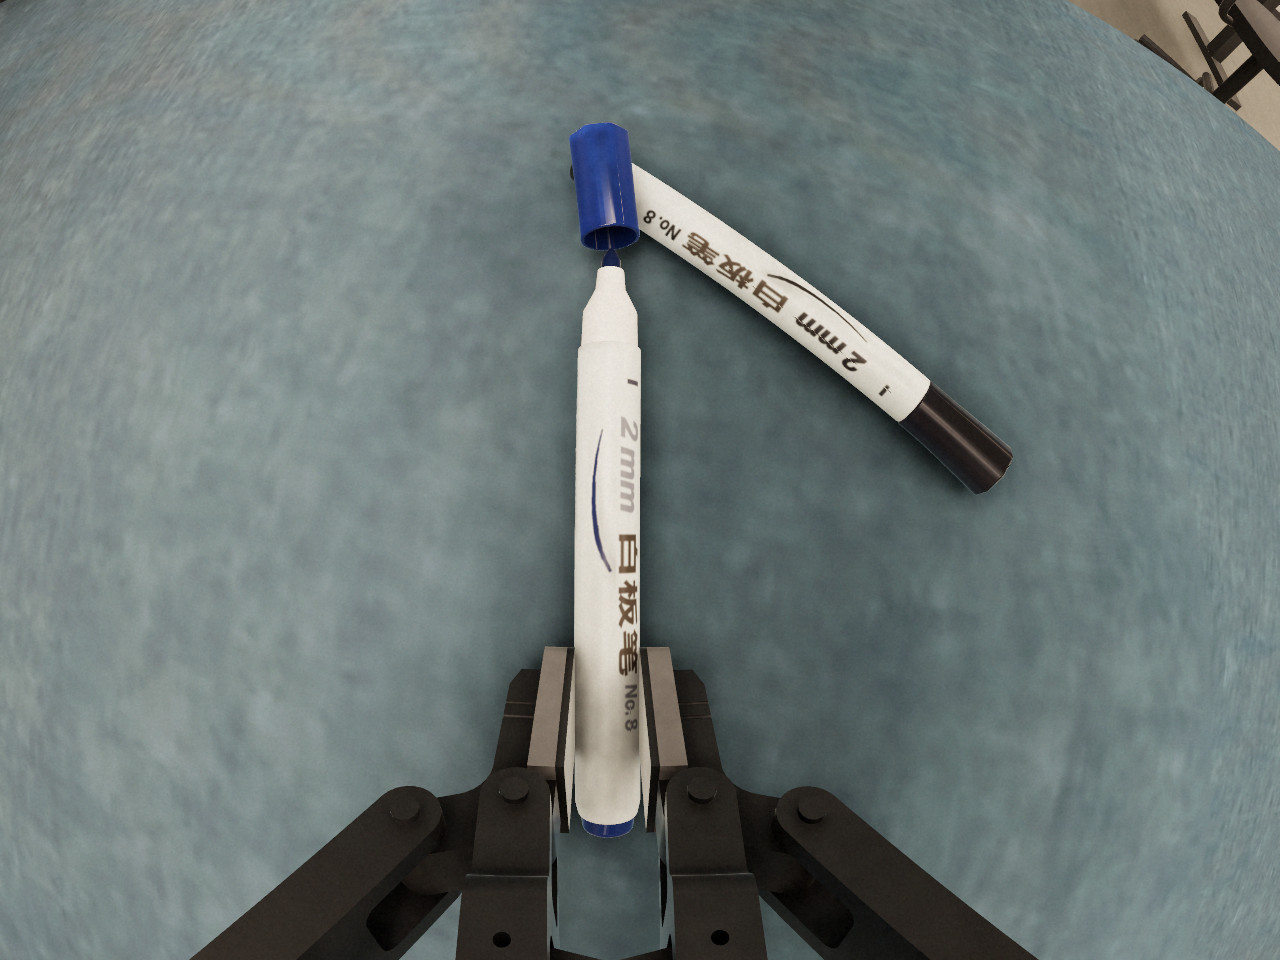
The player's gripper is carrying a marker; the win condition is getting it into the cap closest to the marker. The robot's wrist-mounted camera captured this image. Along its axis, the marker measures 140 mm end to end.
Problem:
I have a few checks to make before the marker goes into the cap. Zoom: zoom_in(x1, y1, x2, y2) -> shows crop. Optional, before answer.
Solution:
zoom_in(490, 200, 680, 390)
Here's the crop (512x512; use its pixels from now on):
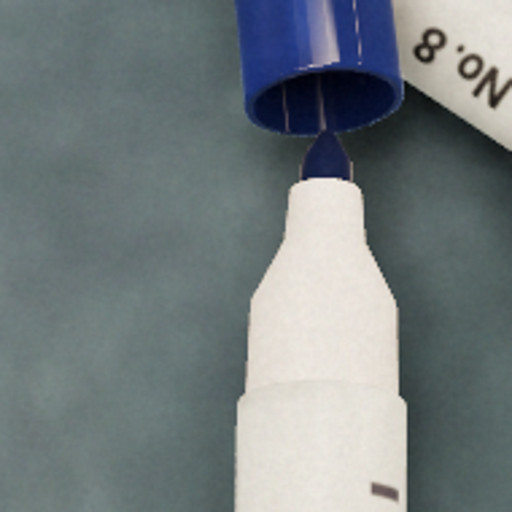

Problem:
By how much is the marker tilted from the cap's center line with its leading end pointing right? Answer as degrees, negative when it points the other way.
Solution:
+7

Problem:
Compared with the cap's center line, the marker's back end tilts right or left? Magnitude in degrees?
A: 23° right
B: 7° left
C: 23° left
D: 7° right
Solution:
B
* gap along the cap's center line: 3.0 mm
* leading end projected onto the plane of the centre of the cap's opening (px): (323, 104)
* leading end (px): (326, 133)
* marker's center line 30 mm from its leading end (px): (321, 447)
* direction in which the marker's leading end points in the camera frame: [0.00, -1.00, 0.08]

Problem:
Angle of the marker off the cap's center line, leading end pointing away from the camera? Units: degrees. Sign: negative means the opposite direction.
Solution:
+1
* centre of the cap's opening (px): (324, 103)
